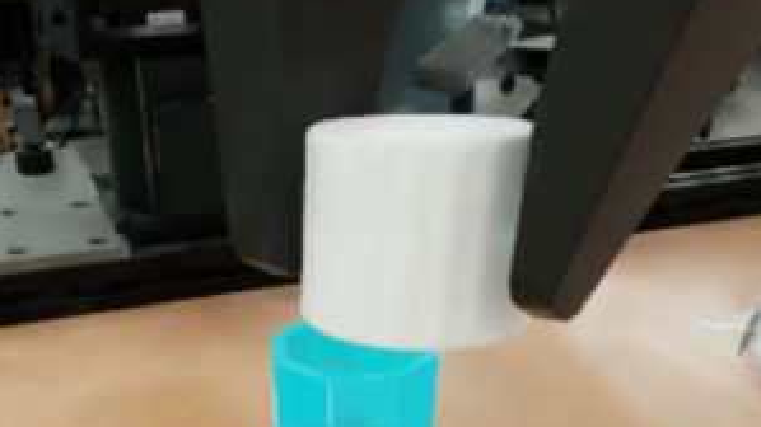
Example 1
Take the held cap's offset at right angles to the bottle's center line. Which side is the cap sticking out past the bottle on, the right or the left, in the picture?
right
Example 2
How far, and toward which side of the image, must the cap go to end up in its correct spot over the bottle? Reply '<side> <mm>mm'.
left 6mm
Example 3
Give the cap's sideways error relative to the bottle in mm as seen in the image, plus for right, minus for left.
+6 mm
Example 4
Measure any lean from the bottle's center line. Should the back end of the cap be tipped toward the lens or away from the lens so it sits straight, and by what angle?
Toward the lens, 5°
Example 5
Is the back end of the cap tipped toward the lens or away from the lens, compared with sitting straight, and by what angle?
Away from the lens, 5°
